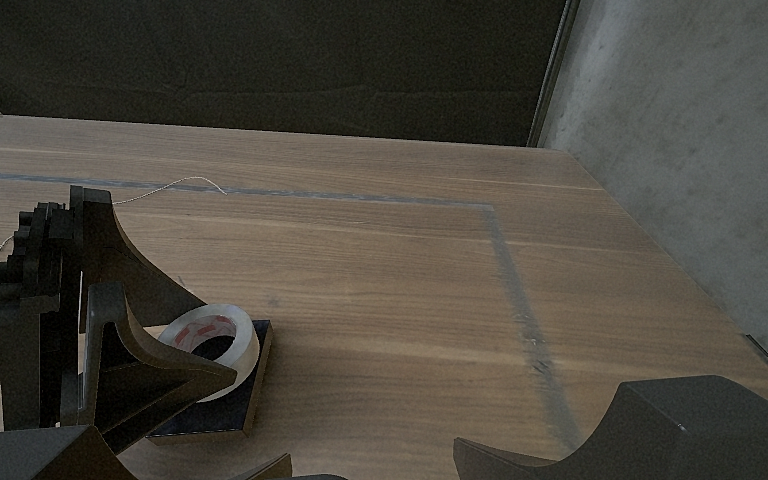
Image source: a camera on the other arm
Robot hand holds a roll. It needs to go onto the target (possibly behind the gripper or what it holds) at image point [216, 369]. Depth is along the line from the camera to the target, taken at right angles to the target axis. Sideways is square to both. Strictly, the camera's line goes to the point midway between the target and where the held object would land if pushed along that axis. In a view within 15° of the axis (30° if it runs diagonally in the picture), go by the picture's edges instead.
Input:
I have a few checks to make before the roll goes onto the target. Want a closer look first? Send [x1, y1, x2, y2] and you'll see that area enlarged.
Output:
[90, 250, 320, 480]
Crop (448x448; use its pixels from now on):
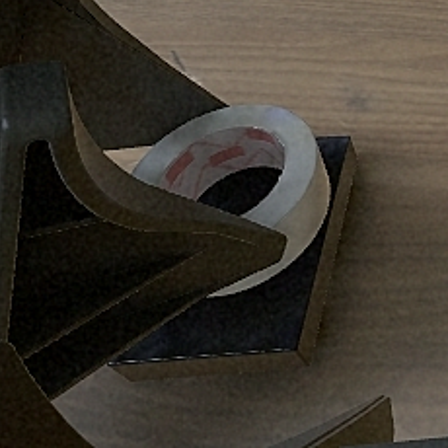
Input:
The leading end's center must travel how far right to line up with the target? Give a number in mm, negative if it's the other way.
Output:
-3.2
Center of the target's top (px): (246, 232)
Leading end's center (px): (243, 211)
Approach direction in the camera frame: [-0.03, 0.76, 0.65]
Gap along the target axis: 10.3 mm
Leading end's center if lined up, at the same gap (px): (238, 220)
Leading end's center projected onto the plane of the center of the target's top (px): (252, 223)
